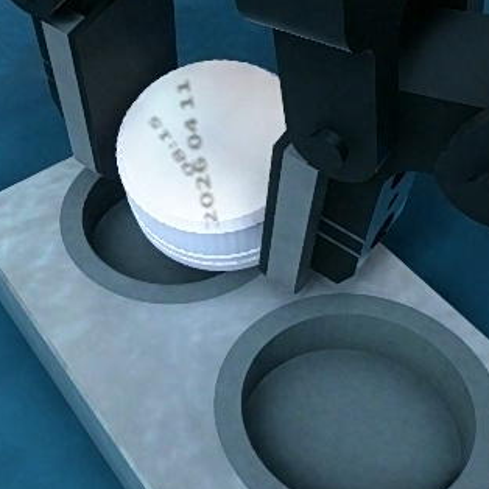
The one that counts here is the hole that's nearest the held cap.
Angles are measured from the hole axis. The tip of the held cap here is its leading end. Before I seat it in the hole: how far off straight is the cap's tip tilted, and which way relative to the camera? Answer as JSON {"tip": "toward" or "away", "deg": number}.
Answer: {"tip": "away", "deg": 16}
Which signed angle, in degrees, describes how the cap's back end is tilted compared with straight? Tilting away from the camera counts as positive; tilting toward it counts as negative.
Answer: -16°
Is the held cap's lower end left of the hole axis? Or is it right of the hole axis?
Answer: Right
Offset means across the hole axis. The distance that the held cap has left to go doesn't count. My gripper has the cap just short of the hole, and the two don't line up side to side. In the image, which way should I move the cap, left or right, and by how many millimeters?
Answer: Left, 8.9 mm
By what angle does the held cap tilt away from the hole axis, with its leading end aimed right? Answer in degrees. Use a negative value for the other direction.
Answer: 4
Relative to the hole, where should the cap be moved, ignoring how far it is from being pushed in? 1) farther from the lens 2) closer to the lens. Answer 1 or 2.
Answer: 2
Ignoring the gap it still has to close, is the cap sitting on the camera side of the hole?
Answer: No
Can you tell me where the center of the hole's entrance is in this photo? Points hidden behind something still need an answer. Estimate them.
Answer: (174, 210)
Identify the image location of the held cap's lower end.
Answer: (223, 185)
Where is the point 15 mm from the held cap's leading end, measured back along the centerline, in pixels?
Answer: (217, 142)
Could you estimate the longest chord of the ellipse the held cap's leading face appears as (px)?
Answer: 188 px
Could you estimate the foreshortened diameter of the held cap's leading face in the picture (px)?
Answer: 165 px
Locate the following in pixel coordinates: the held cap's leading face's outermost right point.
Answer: (318, 177)
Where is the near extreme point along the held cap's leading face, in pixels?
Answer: (229, 271)
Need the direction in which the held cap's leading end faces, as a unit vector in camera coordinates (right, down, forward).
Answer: [0.18, 0.40, 0.90]
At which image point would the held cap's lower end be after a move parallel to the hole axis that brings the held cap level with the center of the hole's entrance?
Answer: (223, 205)
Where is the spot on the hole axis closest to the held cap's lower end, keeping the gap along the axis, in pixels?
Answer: (173, 190)
